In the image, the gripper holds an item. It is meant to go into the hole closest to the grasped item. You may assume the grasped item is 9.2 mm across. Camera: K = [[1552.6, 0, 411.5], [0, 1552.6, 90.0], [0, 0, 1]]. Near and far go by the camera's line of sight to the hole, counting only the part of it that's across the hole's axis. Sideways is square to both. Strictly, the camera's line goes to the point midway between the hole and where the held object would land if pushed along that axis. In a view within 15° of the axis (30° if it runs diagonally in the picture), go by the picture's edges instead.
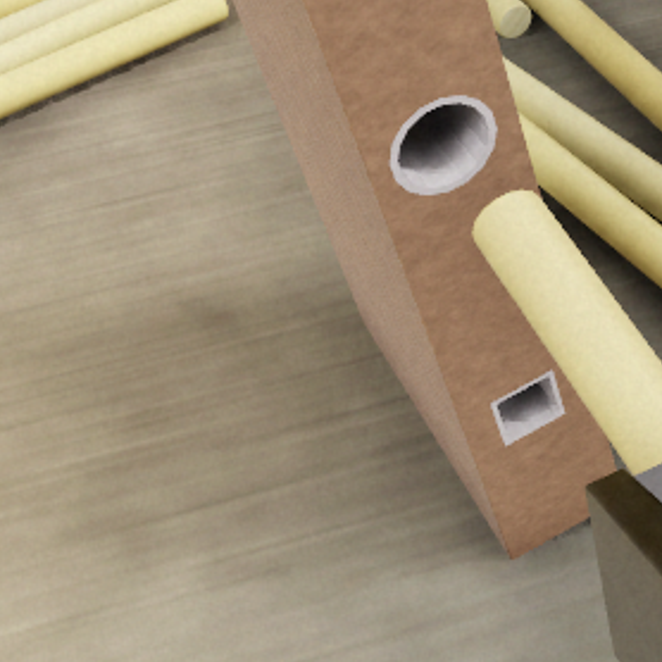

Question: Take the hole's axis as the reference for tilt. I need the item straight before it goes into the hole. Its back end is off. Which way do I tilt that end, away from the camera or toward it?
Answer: Toward the camera.
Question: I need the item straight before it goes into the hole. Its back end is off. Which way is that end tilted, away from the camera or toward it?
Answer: Away from the camera.
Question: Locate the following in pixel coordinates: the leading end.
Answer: (505, 216)
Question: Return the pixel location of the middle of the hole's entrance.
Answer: (443, 146)
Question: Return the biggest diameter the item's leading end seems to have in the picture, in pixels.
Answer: 77 px
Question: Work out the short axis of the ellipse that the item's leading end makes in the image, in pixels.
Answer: 42 px
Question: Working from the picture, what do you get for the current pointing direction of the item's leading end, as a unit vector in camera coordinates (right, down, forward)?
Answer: [-0.45, -0.64, 0.63]
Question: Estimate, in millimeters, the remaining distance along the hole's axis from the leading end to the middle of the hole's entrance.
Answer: 16.2 mm
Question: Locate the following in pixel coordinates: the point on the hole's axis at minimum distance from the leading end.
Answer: (501, 218)
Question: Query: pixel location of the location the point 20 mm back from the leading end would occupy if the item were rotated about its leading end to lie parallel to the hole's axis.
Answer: (588, 320)
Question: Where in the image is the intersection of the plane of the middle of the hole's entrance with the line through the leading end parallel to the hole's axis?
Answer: (447, 144)
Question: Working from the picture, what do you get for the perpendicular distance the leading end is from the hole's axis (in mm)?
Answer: 0.5 mm
